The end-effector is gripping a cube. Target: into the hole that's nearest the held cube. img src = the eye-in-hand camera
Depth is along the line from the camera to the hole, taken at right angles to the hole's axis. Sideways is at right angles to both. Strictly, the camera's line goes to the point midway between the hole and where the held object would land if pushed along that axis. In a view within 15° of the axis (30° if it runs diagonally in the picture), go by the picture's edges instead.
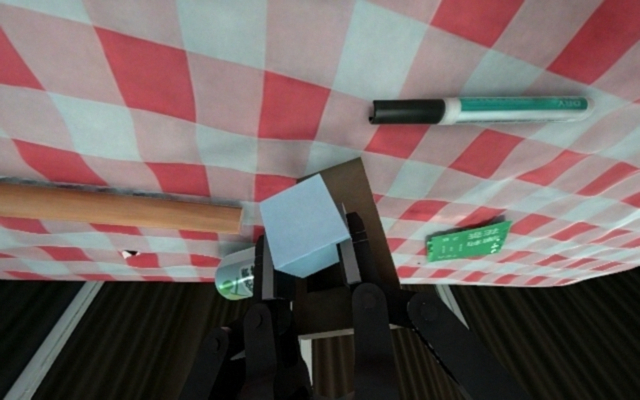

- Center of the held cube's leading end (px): x=319, y=238
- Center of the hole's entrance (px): x=335, y=253
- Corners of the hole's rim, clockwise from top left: x=306, y=233, x=360, y=218, x=374, y=280, x=306, y=293
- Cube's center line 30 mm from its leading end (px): x=302, y=220
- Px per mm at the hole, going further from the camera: 1.5
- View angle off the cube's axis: 23 degrees
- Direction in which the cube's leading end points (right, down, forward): [0.26, 0.44, 0.86]
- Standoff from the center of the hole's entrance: 8.5 mm
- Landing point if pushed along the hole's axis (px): x=324, y=244
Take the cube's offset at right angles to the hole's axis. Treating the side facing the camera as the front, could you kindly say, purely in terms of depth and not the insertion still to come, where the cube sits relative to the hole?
Behind it
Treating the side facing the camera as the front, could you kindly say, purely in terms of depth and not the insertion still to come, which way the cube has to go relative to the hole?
Toward the front
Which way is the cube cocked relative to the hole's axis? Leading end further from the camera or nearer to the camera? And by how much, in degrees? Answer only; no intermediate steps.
Further, 14 degrees
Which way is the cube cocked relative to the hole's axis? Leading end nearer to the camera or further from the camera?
Further
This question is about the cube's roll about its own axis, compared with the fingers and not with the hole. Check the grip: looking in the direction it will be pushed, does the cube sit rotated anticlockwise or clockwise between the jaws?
It sits rotated anticlockwise between the jaws.
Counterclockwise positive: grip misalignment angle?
+13°
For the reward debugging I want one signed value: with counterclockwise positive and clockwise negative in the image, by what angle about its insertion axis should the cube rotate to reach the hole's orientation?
-14°
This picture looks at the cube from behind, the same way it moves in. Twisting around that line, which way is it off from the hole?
Counterclockwise.
